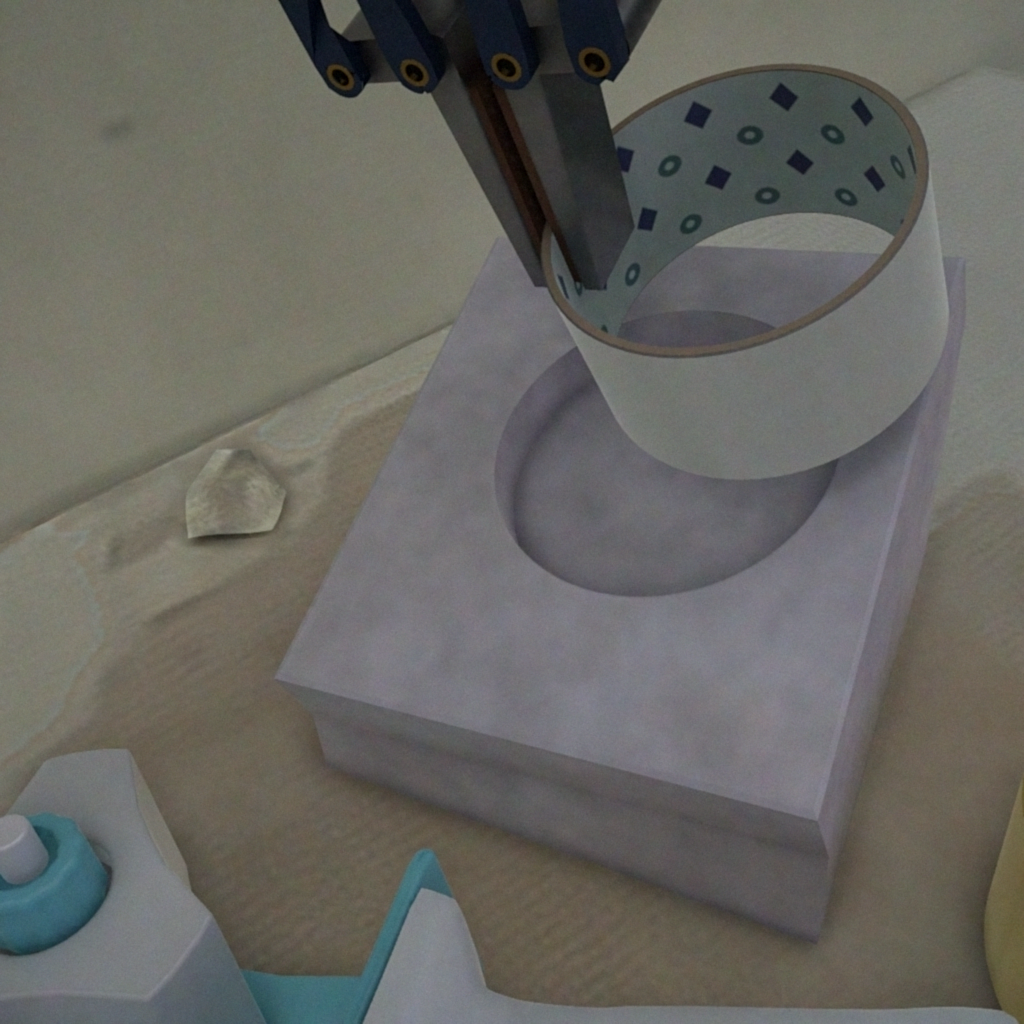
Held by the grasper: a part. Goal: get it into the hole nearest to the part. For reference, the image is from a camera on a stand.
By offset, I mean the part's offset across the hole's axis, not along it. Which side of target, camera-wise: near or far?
Far.

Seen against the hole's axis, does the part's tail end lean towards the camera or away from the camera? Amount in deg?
1° towards

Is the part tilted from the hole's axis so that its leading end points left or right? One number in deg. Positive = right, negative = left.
+4

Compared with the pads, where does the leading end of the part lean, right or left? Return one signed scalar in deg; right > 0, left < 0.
0

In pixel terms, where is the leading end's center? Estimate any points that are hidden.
[767, 334]

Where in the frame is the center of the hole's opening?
[660, 442]

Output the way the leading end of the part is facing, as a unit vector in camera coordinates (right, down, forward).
[0.37, 0.51, 0.77]

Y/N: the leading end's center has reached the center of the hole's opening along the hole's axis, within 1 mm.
No

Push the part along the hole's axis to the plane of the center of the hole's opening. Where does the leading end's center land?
[776, 377]
